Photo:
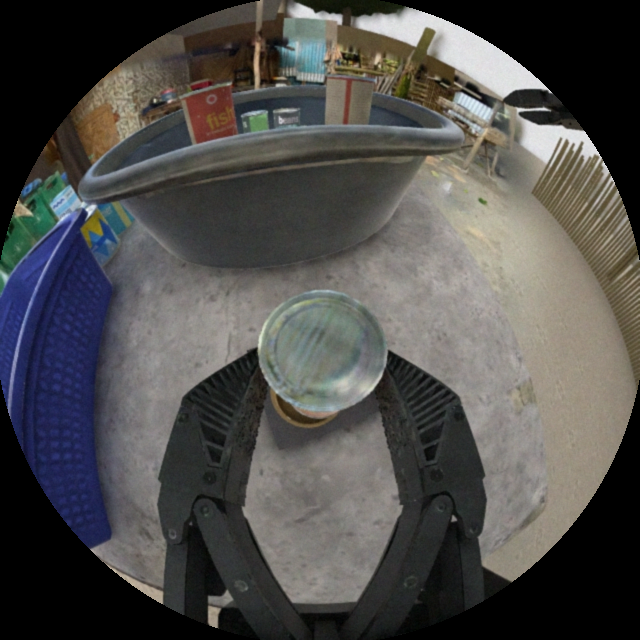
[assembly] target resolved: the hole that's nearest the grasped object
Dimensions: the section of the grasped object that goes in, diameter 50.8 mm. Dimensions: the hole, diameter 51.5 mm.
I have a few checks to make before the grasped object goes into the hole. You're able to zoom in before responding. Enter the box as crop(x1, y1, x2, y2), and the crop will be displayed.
crop(240, 300, 400, 460)
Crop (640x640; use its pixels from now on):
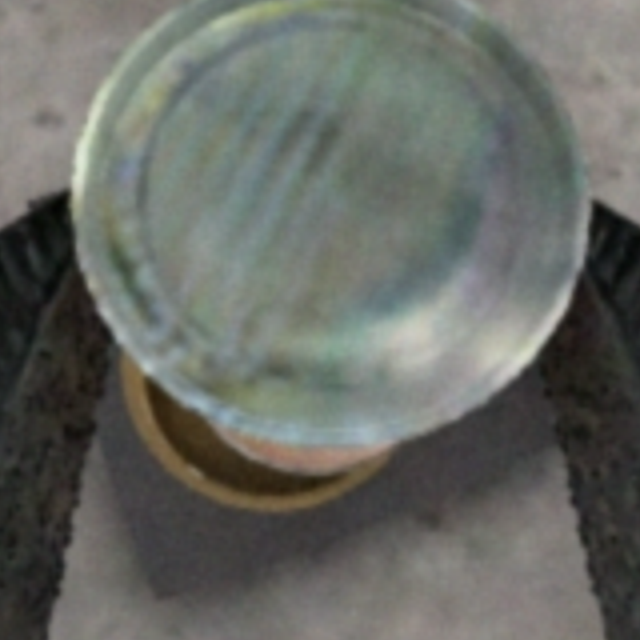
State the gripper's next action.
Move the grasped object 0.0084 m to the left and 0.0037 m toward the bottom of the picture. Then guide it straight in.
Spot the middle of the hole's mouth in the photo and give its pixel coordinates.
x=271, y=360
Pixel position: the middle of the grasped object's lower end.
x=316, y=341
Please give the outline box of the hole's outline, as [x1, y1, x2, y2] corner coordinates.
[136, 230, 408, 495]
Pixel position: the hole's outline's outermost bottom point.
x=270, y=496
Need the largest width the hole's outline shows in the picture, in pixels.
274
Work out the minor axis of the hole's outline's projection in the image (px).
264
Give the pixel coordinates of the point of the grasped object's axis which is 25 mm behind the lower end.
x=319, y=314
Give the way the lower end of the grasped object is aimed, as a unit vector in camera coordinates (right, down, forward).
[-0.02, 0.45, 0.89]
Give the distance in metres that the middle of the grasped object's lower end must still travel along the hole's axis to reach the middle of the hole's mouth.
Hard to tell when looking along the axis: about 0.0000 to 0.0140 m. A look from the side would settle it.
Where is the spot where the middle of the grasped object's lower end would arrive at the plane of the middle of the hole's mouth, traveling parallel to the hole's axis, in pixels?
x=316, y=341
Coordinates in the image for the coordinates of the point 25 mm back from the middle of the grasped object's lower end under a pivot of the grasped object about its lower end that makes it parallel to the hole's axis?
x=320, y=313
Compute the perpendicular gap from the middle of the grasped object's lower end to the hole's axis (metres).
0.0092
